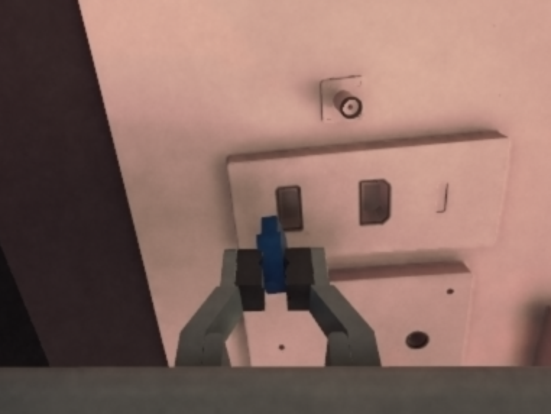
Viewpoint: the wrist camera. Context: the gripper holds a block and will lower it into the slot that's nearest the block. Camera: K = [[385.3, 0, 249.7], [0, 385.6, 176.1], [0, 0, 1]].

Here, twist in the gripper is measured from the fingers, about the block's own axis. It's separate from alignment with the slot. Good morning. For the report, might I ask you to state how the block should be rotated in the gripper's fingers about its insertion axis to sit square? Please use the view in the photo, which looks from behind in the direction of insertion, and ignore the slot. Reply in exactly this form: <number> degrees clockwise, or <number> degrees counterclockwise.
12 degrees clockwise

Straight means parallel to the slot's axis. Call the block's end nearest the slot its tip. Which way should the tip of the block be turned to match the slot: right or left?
Left

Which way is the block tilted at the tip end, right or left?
Right

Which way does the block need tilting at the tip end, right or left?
Left

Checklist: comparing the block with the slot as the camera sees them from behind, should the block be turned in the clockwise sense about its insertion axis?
Yes

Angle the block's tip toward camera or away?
away

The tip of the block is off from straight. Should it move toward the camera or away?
away

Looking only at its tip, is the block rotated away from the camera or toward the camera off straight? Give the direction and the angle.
Toward the camera, 27°

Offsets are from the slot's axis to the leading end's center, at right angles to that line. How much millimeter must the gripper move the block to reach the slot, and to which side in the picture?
7.3 mm to the right

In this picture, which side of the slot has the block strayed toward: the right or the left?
It has strayed toward the left.
